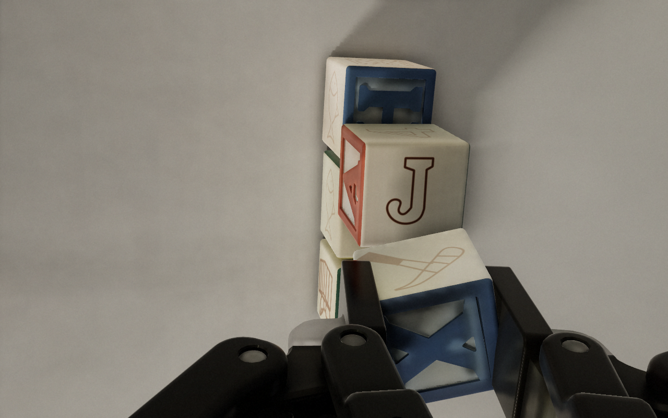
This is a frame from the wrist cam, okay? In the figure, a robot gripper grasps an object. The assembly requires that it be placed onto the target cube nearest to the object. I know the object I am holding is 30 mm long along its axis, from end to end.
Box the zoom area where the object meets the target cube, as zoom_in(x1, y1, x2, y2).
zoom_in(270, 160, 500, 390)
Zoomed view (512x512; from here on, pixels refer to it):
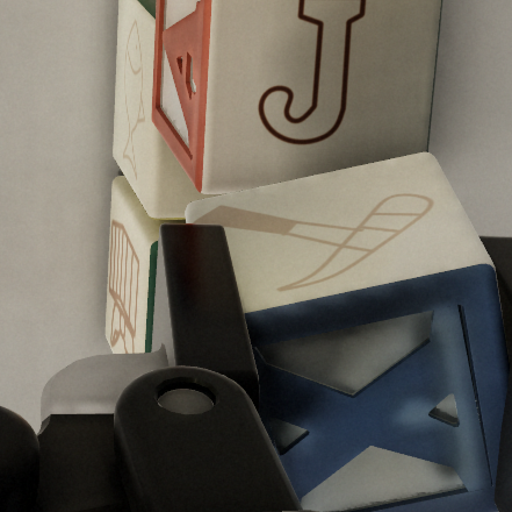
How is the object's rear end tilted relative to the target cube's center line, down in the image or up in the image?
Down
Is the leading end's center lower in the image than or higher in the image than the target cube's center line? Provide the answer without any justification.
Higher
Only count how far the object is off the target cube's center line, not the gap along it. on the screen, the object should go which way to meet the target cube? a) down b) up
a
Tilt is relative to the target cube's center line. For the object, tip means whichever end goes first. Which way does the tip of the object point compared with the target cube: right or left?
Right
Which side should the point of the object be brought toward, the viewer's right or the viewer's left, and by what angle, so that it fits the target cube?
The viewer's left, 10°
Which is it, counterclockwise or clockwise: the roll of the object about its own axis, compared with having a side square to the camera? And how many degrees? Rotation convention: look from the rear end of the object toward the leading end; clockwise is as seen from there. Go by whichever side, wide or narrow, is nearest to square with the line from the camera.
Clockwise, 6°
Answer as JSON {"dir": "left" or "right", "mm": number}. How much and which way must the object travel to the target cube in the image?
{"dir": "right", "mm": 3}
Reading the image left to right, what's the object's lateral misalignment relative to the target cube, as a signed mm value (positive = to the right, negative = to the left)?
-3 mm
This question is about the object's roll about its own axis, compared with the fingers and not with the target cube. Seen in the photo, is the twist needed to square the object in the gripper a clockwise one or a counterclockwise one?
It's a clockwise twist.
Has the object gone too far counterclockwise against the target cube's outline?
Yes
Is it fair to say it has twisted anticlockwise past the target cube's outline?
Yes
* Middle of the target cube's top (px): (249, 171)
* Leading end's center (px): (328, 283)
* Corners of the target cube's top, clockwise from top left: (153, 122), (348, 117), (340, 217), (148, 225)
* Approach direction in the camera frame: [-0.20, -0.29, 0.93]
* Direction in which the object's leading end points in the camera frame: [-0.04, -0.35, 0.94]
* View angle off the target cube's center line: 25°
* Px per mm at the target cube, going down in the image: 6.4
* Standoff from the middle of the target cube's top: 4.5 cm
